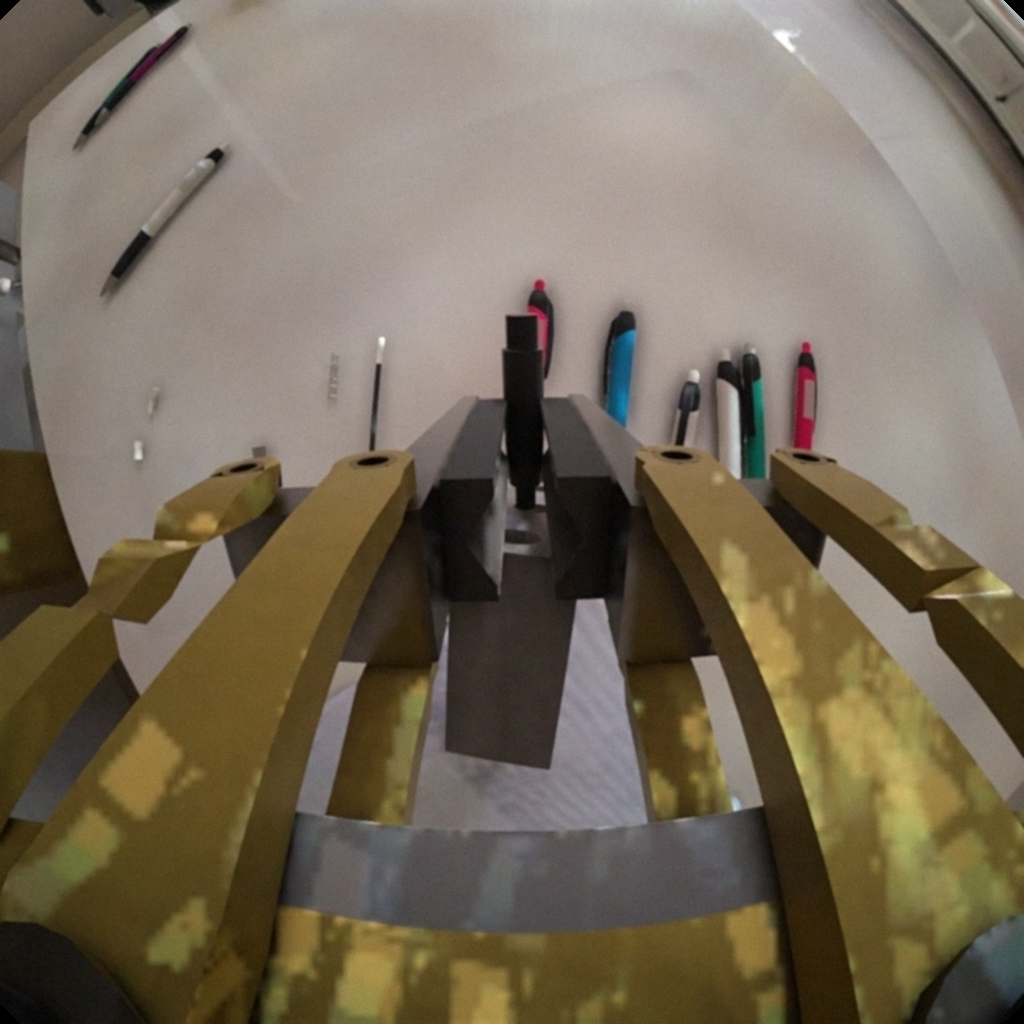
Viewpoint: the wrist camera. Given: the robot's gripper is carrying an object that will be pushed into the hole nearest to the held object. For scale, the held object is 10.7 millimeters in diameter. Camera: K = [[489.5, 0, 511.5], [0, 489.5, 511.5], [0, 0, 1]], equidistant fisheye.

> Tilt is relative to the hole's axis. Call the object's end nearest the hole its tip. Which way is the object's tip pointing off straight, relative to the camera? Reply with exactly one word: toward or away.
away
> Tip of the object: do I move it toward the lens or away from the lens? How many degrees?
Toward the lens, 13°
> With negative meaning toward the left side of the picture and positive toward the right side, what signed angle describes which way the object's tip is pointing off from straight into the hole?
+6°
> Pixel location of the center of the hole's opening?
(533, 507)
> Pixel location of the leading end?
(525, 505)
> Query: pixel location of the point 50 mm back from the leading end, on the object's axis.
(521, 329)
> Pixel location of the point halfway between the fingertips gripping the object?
(524, 435)
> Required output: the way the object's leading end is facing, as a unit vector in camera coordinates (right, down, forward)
[0.03, 0.89, 0.45]
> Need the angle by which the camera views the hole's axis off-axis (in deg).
77 deg
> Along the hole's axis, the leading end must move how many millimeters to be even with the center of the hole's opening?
0.8 mm
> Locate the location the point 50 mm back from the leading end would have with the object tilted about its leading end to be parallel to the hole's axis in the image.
(541, 331)
